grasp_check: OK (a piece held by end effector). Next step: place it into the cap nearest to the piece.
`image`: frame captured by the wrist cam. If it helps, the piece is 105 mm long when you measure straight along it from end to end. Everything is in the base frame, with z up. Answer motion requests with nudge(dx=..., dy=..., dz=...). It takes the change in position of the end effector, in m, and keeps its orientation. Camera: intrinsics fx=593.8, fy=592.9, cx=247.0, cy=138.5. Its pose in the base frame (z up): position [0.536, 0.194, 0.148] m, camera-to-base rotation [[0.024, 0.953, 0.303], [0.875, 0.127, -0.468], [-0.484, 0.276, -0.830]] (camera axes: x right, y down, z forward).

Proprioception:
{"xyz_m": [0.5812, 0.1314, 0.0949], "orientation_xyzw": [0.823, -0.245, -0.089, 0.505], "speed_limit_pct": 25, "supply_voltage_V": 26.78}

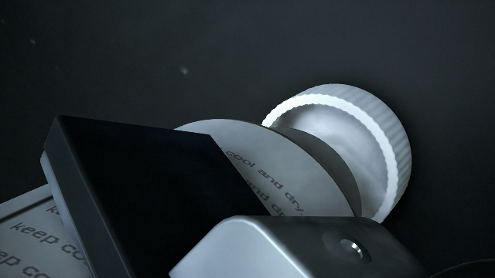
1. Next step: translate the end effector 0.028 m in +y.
nudge(dx=0.0000, dy=0.0280, dz=0.0000)

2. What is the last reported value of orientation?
[0.823, -0.245, -0.089, 0.505]

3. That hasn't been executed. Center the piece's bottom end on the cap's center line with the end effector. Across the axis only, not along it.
nudge(dx=-0.0007, dy=0.0000, dz=0.0000)
